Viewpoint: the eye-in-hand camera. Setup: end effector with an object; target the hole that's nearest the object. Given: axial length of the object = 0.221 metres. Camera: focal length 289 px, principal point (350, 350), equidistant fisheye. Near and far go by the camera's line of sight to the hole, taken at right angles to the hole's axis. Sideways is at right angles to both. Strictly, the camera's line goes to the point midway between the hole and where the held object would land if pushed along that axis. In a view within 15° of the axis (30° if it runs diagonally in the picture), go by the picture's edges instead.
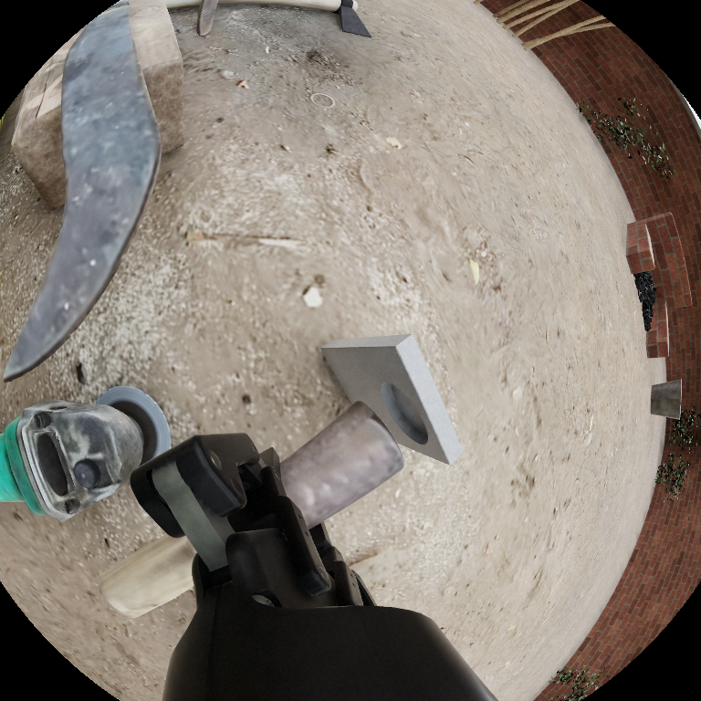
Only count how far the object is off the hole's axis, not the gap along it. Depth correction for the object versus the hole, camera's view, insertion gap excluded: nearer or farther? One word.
farther

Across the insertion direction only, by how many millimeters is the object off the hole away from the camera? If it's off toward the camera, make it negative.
-14 mm

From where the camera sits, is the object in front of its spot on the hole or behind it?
in front

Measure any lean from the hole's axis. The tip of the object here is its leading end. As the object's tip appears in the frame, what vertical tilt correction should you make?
Tip tilted up
